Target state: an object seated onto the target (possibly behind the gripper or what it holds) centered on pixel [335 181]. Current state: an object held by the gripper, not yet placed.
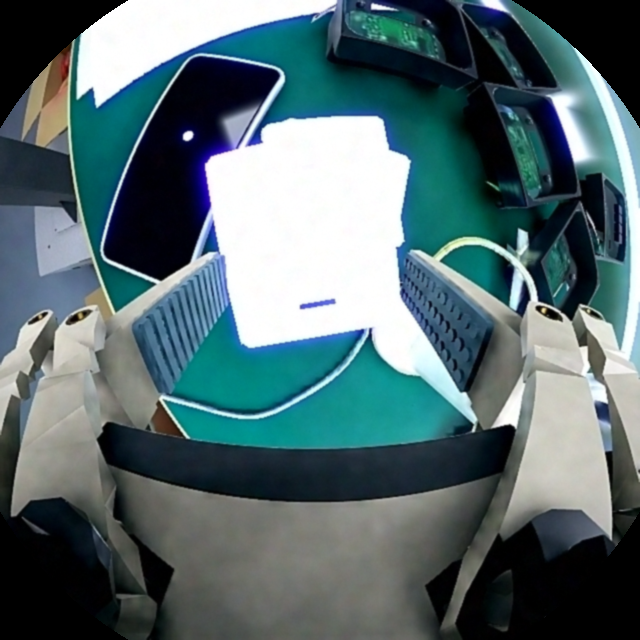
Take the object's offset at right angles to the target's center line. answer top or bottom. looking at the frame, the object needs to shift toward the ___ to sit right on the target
top
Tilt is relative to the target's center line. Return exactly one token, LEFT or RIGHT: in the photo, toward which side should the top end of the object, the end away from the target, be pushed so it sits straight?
RIGHT
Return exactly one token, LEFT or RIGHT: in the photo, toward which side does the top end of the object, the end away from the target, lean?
LEFT
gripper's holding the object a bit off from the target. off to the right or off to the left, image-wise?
to the left
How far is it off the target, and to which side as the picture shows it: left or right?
17.4 mm to the left
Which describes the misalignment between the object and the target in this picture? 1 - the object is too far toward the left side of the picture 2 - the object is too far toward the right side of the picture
1
